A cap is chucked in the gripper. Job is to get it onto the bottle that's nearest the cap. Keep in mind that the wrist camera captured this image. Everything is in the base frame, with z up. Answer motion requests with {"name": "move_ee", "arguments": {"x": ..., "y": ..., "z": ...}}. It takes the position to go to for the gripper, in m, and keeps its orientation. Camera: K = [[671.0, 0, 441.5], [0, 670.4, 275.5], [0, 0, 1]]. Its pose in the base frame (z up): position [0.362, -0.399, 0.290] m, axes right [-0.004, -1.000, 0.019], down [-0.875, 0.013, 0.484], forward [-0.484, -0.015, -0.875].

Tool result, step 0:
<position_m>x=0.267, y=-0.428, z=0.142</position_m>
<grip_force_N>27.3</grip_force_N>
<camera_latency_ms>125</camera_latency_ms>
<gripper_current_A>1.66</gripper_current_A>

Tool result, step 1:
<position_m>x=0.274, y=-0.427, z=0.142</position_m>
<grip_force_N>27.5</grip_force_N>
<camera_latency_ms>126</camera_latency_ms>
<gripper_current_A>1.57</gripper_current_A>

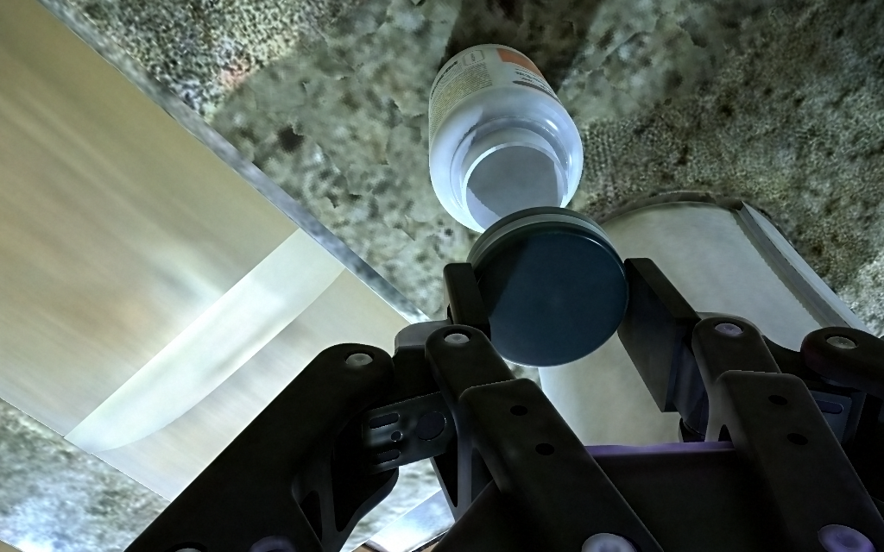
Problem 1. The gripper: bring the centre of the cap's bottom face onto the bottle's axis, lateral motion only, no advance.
{"name": "move_ee", "arguments": {"x": 0.284, "y": -0.424, "z": 0.142}}

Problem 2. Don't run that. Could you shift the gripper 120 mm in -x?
{"name": "move_ee", "arguments": {"x": 0.154, "y": -0.427, "z": 0.142}}

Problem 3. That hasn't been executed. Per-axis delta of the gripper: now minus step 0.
x=0.007, y=0.001, z=0.000
